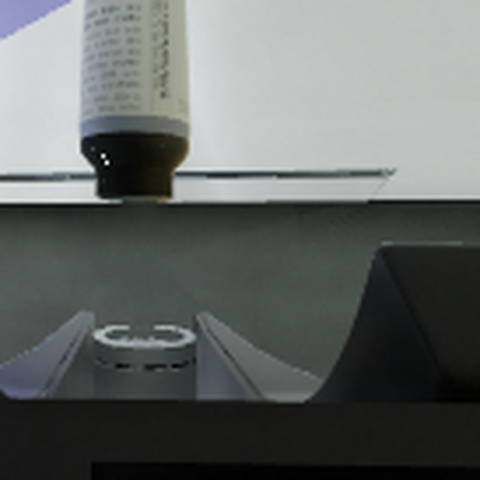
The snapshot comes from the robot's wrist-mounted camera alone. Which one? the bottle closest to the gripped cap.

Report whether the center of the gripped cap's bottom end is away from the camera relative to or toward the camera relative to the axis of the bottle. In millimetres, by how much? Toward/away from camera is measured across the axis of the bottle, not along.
Unclear from this view: probably between 4.0 mm away and 27.0 mm away. I'd look again from closer, or from another side.

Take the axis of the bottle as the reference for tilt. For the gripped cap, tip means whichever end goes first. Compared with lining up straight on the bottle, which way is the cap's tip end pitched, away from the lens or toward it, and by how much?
Toward the lens, 9°

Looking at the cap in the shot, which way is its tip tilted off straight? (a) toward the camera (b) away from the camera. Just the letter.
a

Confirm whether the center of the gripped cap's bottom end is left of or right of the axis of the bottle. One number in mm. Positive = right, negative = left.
+2.0

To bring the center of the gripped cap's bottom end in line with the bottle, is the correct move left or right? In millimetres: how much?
2.0 mm left
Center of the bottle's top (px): [134, 197]
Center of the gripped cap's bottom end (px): [144, 335]
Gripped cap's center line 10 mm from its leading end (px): [145, 393]
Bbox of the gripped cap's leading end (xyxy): [92, 324, 197, 347]
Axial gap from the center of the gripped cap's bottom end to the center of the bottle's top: 24.4 mm
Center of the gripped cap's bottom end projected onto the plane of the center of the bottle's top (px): [144, 204]
